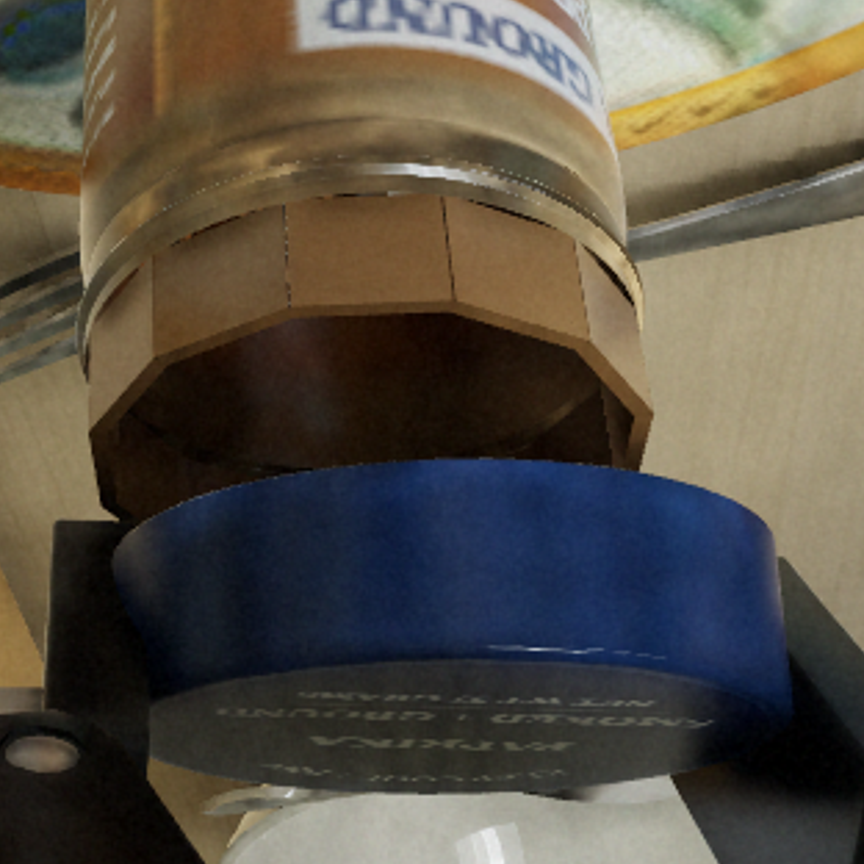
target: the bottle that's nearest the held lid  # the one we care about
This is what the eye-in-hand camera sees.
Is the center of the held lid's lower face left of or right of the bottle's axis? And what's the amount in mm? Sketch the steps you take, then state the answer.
Leading end at (434, 564), bottle at (364, 465)
Gap along the axis ≈ 7.2 mm
Pushed straight on, it lands at (426, 484)
Its miss has a component of 59.5 px right
Scale that way ≈ 12.61 px/mm
Offset = 59.5 / 12.61 = 4.7 mm
Answer: 4.7 mm right
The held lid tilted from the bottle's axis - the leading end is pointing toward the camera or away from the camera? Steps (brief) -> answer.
Leading end at (434, 564)
10 mm back along its center line: (441, 691)
If it were straight, that would be at (445, 682)
The difference has a component of 10.3 px away from the camera
At about 5.42 px/mm, that's 10.3 / 5.42 = 1.9 mm
Its rear end leans asin(1.9 / 10) = 11° that way, so its leading end points toward the camera
Answer: toward
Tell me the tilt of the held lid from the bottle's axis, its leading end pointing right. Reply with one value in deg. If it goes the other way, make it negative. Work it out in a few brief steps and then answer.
Leading end at (434, 564)
10 mm back along its center line: (441, 691)
If it were straight, that would be at (445, 682)
The difference has a component of 4.4 px left
At about 13.33 px/mm, that's 4.4 / 13.33 = 0.3 mm
Its rear end leans asin(0.3 / 10) = 2° that way, so its leading end points right
Answer: 2
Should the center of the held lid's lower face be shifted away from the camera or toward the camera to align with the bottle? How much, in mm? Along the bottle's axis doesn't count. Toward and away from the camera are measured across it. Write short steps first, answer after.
Leading end at (434, 564), bottle at (364, 465)
Gap along the axis ≈ 7.2 mm
Pushed straight on, it lands at (426, 484)
Its miss has a component of 23.4 px away from the camera
Scale that way ≈ 6.22 px/mm
Offset = 23.4 / 6.22 = 3.8 mm
Answer: 3.8 mm toward
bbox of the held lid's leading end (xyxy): [113, 457, 774, 644]
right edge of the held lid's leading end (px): (772, 554)
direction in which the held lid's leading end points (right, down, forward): [0.03, -0.91, 0.42]
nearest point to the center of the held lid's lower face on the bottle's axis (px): (371, 546)
